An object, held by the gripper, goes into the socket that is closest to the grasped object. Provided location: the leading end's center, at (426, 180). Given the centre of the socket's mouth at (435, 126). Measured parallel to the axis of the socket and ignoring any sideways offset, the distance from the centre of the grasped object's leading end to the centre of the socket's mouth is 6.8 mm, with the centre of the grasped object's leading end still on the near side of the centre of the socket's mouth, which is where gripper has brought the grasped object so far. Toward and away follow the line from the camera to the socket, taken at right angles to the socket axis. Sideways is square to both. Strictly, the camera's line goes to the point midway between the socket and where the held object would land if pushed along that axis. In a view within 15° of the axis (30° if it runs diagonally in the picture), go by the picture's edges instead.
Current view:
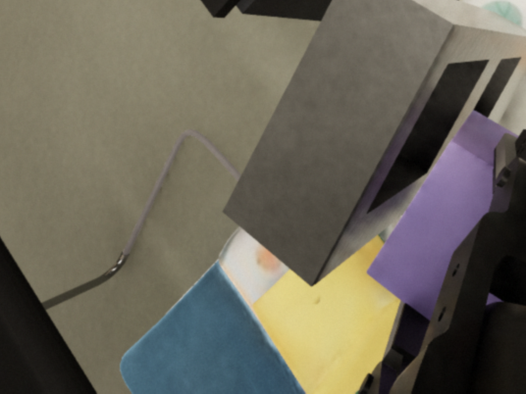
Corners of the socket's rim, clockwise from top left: (448, 62), (489, 59), (426, 173), (365, 215)
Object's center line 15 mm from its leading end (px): (461, 205)
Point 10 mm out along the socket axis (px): (459, 142)
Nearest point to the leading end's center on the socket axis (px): (451, 137)
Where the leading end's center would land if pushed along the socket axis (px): (410, 169)
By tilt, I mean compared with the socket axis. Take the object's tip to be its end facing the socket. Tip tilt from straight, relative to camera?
9° toward the camera.
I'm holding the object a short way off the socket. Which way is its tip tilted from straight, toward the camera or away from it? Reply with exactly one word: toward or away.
toward
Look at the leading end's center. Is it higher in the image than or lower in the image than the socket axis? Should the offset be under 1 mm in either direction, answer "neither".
Lower
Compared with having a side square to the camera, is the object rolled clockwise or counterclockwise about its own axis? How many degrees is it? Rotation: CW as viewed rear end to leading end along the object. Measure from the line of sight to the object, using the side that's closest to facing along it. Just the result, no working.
23° counterclockwise
